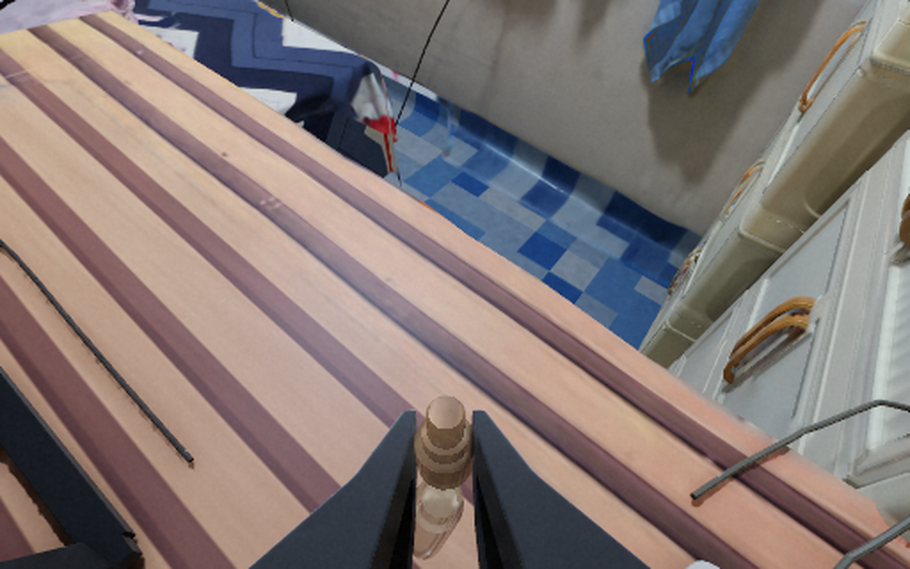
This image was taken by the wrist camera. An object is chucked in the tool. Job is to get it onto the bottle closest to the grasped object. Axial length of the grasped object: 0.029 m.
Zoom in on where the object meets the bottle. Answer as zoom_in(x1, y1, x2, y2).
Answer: zoom_in(340, 389, 520, 569)
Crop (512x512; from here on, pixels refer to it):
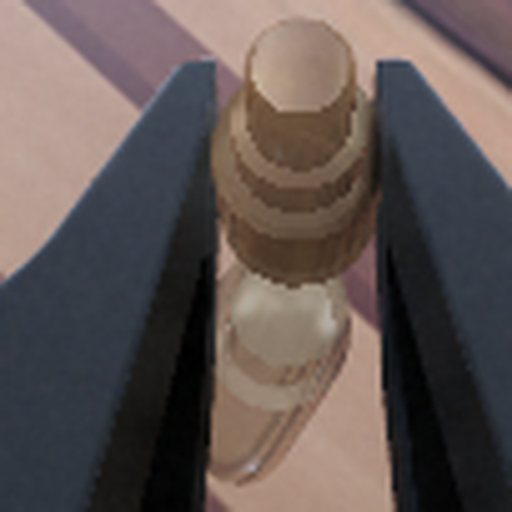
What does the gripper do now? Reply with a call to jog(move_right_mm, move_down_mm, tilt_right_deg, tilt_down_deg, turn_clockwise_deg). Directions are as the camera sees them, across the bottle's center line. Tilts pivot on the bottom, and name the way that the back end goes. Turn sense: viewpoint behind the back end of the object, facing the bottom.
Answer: jog(-0.3, 6.7, 5, 2, 0)
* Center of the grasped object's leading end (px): (298, 201)
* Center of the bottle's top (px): (288, 299)
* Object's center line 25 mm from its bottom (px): (299, 88)
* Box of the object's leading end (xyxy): [219, 122, 378, 286]
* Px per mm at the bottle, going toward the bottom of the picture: 12.4
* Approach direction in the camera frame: [-0.11, 0.60, 0.79]
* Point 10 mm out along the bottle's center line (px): (298, 270)
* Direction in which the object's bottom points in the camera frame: [-0.02, 0.62, 0.78]
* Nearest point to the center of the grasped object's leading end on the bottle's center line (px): (294, 283)
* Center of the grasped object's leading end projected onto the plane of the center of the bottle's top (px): (293, 219)
